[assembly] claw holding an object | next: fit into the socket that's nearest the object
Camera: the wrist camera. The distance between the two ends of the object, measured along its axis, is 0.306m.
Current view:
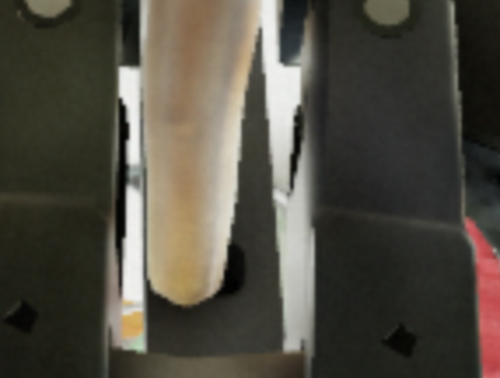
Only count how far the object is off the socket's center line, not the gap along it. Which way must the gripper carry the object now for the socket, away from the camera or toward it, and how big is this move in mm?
Away from the camera, 3 mm.
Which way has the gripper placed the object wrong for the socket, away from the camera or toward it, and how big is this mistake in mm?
Toward the camera, 3 mm.
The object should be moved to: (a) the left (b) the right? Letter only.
b
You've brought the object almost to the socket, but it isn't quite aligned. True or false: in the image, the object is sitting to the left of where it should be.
True
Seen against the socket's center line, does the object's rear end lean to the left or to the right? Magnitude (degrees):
0°
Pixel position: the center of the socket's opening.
(207, 266)
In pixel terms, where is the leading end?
(185, 276)
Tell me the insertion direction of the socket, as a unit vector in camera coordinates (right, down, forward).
[0.02, 0.50, 0.86]
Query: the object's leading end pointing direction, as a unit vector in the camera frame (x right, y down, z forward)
[0.03, 0.48, 0.87]
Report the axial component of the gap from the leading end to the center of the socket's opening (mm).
0
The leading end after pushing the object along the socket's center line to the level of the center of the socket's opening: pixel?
(185, 277)
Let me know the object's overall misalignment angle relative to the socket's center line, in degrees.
1
